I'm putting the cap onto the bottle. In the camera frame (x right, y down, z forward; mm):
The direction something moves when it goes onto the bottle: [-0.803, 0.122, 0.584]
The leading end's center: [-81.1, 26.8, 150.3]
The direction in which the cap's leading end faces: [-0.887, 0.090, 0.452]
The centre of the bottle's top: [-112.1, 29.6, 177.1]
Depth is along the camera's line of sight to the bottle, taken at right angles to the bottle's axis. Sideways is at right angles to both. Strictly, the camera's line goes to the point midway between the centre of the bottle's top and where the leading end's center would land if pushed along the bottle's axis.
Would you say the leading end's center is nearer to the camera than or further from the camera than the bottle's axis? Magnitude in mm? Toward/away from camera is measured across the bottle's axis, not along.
3 mm nearer

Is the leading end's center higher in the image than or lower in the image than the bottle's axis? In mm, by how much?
3 mm lower

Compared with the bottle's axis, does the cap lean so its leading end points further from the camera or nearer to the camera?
nearer

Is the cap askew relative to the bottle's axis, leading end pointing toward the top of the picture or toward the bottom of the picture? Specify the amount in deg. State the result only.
1.0° up
